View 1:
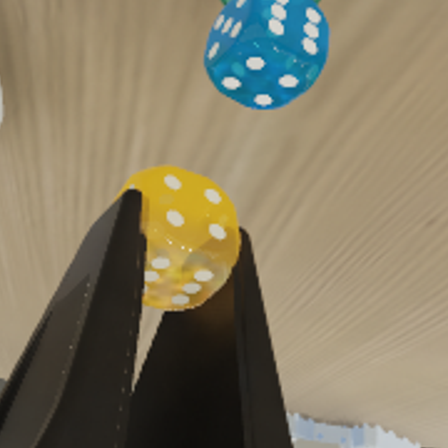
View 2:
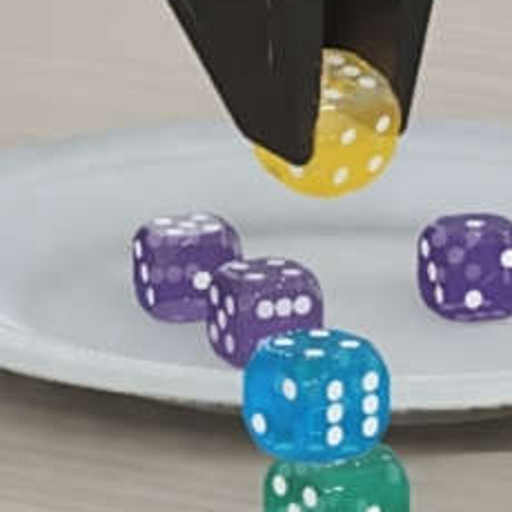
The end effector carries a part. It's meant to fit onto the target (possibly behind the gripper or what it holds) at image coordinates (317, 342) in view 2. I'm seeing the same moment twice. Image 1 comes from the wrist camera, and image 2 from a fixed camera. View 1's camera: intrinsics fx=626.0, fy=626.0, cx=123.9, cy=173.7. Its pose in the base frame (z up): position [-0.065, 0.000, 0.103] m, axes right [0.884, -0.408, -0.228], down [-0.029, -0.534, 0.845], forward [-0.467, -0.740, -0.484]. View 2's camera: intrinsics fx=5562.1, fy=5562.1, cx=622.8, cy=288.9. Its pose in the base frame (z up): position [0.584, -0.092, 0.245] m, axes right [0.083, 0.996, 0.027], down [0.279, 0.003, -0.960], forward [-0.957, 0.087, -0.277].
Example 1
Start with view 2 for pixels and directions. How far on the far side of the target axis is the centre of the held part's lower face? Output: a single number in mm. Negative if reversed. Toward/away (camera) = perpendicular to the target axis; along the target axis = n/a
10.8

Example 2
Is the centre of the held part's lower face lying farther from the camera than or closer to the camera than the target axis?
Farther

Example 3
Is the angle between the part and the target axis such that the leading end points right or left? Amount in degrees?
Left, 8°

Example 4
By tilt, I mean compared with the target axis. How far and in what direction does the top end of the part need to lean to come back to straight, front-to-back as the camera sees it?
17° away from the camera
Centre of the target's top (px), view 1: (259, 82)
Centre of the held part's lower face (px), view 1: (166, 198)
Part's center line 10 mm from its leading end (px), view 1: (169, 256)
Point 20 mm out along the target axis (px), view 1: (240, 199)
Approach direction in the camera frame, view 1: [0.23, -0.84, 0.48]
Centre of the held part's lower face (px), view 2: (316, 169)
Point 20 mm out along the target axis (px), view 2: (319, 190)
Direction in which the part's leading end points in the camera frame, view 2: [-0.19, 0.82, 0.54]
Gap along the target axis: 19.8 mm
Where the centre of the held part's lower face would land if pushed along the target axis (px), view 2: (314, 318)
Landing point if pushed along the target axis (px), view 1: (191, 89)

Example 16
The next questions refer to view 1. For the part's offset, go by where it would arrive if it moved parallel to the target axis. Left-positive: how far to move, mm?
-9.9 mm

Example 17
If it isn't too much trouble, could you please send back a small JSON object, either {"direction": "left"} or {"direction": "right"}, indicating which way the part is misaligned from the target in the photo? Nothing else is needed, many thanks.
{"direction": "left"}
